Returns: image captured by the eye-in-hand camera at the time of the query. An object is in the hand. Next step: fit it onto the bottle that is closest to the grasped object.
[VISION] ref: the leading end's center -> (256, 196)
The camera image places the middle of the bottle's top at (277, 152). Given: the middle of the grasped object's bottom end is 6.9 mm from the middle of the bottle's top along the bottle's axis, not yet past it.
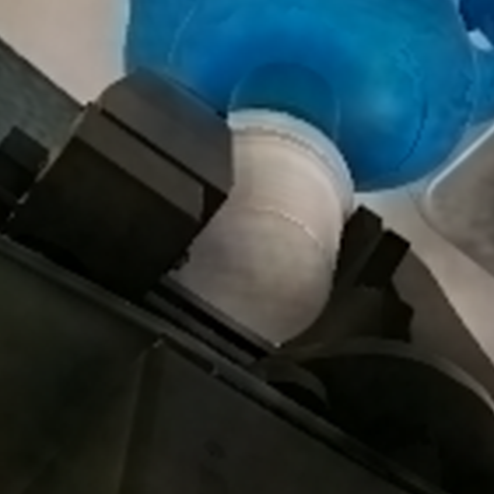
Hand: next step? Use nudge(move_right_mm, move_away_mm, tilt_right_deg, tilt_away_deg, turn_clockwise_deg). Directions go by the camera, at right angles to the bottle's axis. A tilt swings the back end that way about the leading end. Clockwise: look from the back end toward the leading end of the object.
nudge(1.6, -3.0, -2, 9, 0)
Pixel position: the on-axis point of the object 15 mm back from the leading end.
(251, 246)
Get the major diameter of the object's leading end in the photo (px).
192 px
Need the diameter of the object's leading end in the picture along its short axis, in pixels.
171 px
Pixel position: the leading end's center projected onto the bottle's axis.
(273, 179)
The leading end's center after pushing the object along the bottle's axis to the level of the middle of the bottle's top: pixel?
(262, 169)
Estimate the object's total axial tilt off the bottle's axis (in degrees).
9 degrees
